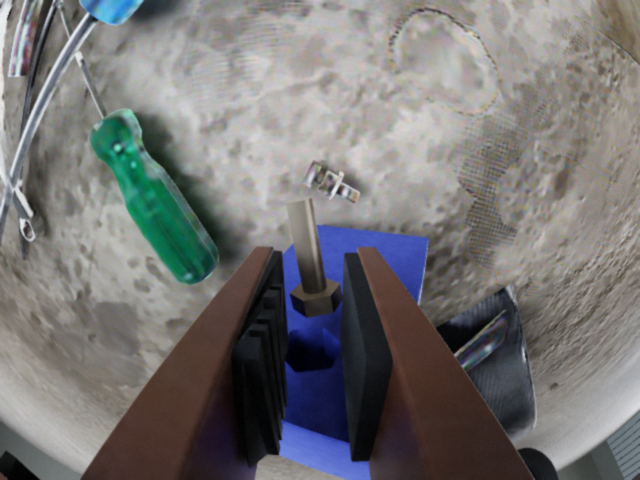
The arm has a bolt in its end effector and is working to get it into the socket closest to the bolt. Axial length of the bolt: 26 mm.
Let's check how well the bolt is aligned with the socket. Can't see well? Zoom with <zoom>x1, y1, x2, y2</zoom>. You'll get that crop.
<zoom>160, 110, 470, 420</zoom>
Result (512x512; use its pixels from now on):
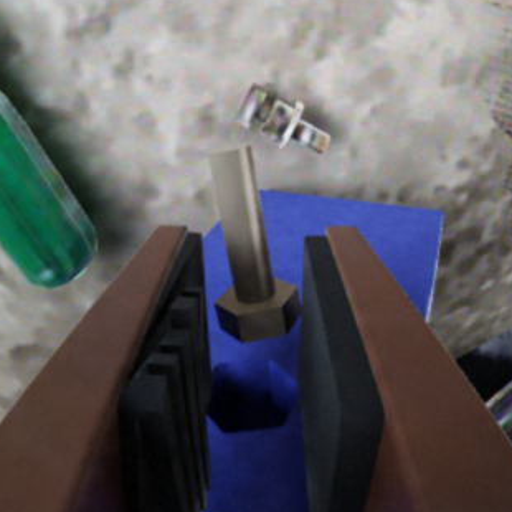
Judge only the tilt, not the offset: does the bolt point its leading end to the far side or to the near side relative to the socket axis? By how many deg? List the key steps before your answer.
Leading end at (261, 321)
20 mm back along its center line: (236, 191)
If it were straight, that would be at (247, 201)
The difference has a component of 15.1 px to the far side
At about 3.38 px/mm, that's 15.1 / 3.38 = 4.5 mm
Its back end leans asin(4.5 / 20) = 13° that way, so its leading end points to the near side
Answer: 13° to the near side
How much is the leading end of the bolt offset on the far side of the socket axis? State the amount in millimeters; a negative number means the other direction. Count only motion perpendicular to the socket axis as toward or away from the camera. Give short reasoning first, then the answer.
Leading end at (261, 321), socket at (247, 393)
Gap along the axis ≈ 15.7 mm
Pushed straight in, it lands at (268, 388)
Its miss has a component of 1.6 px to the far side
Scale that way ≈ 4.41 px/mm
Offset = 1.6 / 4.41 = 0.4 mm
Answer: 0.4
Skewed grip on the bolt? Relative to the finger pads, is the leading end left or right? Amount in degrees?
10° right
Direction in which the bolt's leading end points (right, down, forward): [0.16, 0.95, 0.27]
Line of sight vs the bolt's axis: 62°
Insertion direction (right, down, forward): [0.08, 0.87, 0.48]
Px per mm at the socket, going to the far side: 4.4
